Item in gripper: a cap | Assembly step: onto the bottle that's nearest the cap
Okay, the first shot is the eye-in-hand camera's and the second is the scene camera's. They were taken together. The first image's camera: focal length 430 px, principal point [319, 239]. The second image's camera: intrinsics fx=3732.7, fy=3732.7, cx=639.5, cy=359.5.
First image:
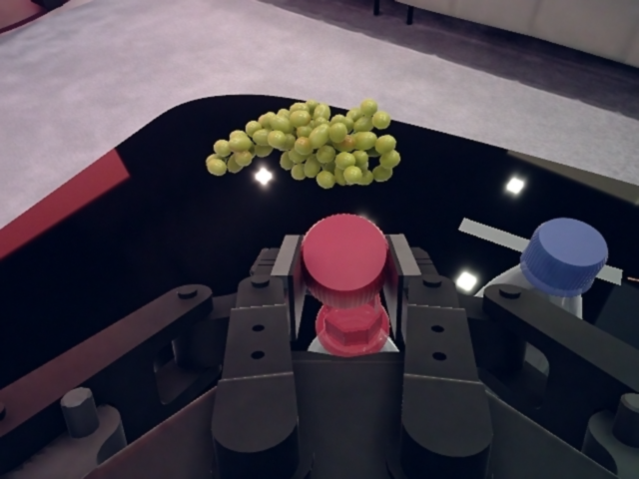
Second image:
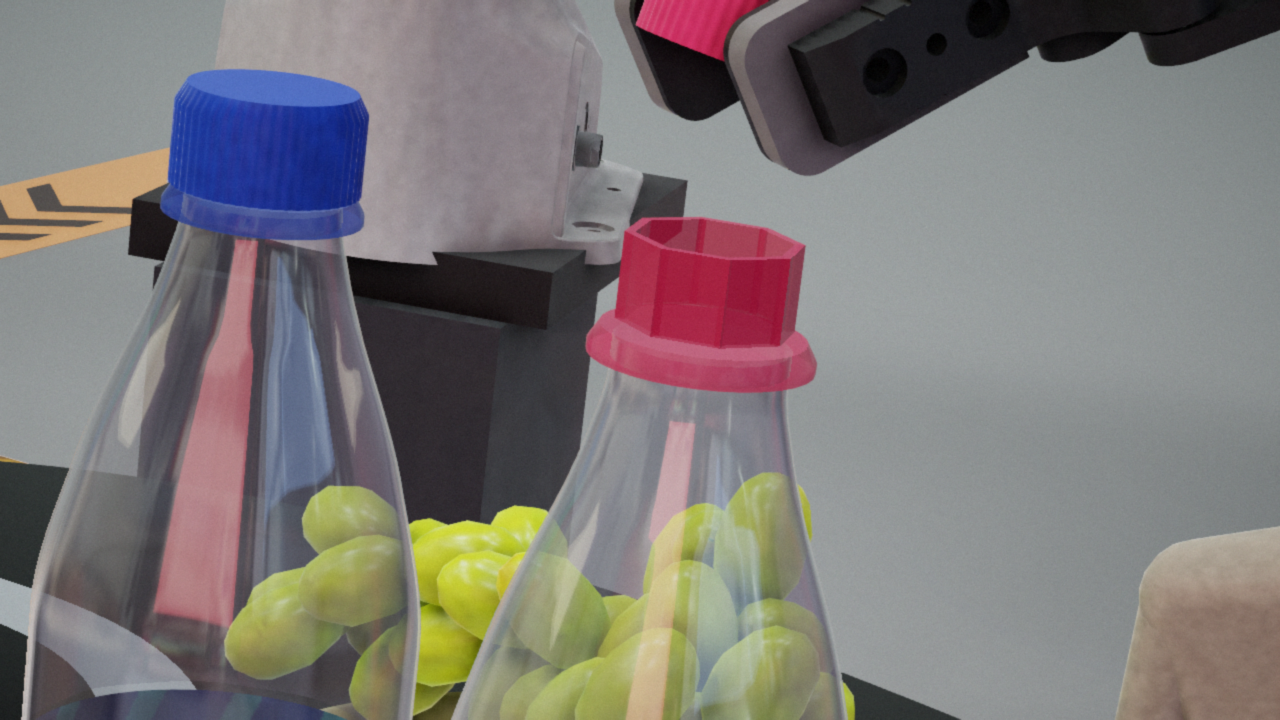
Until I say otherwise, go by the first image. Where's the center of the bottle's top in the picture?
[352, 304]
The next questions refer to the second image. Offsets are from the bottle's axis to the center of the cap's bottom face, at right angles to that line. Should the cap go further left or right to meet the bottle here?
left
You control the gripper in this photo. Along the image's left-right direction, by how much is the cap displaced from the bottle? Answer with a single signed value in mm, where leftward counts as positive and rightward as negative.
-1 mm
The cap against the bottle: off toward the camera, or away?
toward the camera
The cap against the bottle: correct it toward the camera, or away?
away
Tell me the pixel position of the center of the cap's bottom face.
[741, 63]
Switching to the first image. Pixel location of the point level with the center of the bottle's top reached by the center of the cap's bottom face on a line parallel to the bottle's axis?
[345, 303]
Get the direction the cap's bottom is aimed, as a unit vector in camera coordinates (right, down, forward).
[0.05, 0.41, 0.91]
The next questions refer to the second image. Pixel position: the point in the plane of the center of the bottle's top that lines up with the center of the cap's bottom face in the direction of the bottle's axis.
[719, 242]
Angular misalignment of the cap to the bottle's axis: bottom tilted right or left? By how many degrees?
13 degrees left
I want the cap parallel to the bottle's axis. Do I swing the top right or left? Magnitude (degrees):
13 degrees left
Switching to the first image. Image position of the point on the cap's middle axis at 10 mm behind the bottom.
[344, 257]
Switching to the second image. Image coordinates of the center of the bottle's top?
[715, 238]
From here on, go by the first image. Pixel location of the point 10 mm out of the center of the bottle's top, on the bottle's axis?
[351, 291]
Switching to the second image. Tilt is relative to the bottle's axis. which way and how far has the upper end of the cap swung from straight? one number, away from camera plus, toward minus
+8°
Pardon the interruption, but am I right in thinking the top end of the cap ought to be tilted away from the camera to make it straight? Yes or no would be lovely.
No
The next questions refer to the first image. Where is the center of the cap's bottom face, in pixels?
[344, 267]
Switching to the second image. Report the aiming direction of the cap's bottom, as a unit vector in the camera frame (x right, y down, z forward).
[-0.34, 0.93, 0.12]
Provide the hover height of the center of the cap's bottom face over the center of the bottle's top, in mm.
25
